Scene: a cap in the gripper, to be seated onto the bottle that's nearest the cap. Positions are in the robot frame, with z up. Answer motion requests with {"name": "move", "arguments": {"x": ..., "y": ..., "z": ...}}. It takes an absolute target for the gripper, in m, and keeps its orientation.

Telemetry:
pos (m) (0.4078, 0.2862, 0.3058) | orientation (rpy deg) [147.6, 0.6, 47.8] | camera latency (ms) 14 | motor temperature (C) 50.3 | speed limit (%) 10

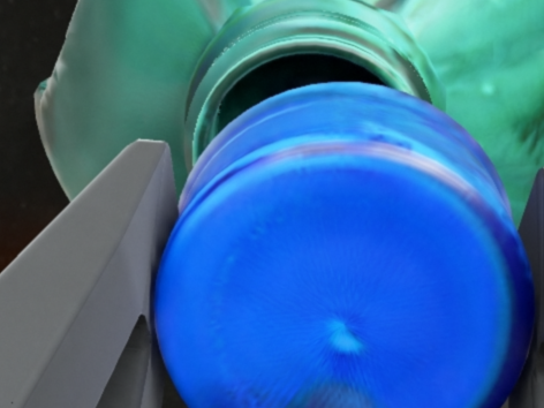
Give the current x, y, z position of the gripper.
(0.4078, 0.2862, 0.3058)

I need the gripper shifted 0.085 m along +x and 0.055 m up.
{"name": "move", "arguments": {"x": 0.4928, "y": 0.2862, "z": 0.3608}}
